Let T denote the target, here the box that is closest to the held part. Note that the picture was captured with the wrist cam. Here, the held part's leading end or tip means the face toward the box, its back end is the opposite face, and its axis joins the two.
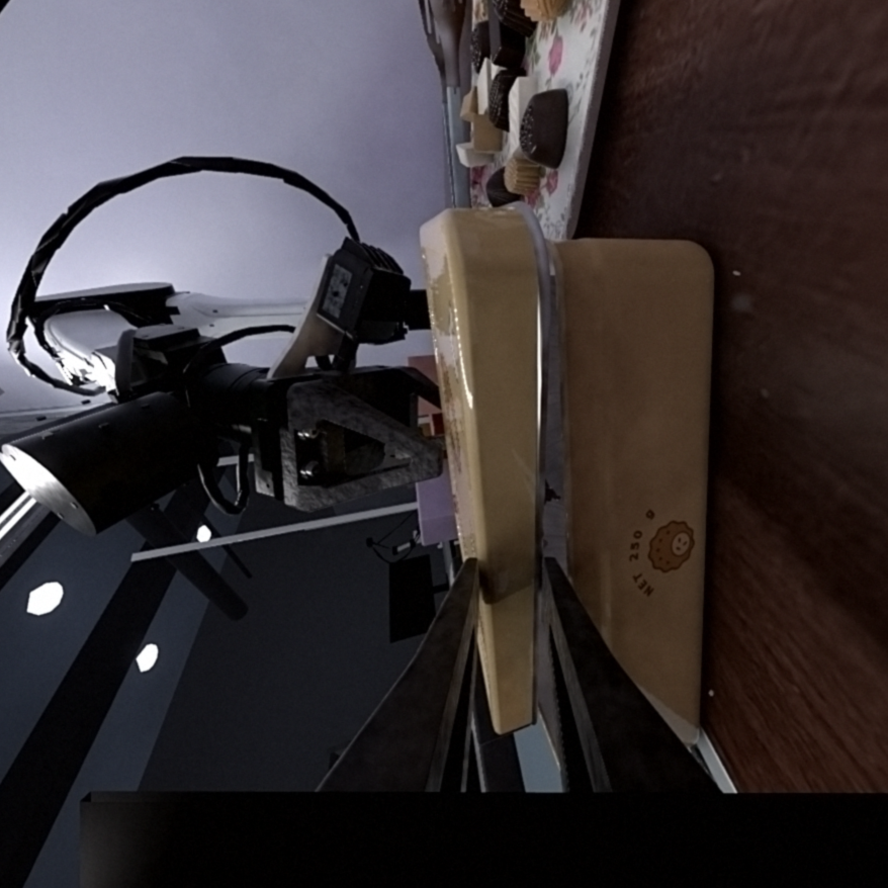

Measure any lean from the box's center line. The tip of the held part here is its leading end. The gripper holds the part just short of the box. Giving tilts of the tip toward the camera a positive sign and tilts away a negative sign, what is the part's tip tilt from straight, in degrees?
+3°

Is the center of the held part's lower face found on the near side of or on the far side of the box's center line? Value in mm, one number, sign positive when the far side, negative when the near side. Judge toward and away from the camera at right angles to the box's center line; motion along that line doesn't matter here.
-5.0

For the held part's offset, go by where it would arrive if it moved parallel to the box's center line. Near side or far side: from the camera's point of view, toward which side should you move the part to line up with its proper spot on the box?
Far side

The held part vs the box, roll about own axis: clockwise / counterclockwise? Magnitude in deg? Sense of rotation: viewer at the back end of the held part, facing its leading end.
17 degrees clockwise

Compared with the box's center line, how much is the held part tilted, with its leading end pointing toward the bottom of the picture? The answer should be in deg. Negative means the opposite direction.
-1

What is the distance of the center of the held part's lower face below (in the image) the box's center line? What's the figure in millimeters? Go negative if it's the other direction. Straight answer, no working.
-12.4

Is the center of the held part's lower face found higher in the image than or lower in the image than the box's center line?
higher

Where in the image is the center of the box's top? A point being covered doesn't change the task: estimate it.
(510, 489)

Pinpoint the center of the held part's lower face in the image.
(493, 463)

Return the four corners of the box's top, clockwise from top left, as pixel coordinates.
(470, 294), (556, 220), (579, 826), (493, 588)

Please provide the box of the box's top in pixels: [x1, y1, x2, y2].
[470, 220, 579, 826]

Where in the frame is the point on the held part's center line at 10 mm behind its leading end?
(470, 468)

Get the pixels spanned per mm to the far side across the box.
0.5

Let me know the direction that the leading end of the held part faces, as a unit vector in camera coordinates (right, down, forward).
[0.97, -0.14, 0.22]

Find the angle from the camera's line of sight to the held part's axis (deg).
81

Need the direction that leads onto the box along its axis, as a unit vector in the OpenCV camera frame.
[0.96, -0.11, 0.26]

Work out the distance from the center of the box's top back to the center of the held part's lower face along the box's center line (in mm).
7.1

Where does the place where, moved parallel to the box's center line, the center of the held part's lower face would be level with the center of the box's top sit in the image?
(508, 461)

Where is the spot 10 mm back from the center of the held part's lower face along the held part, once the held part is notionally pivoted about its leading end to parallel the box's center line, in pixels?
(471, 467)
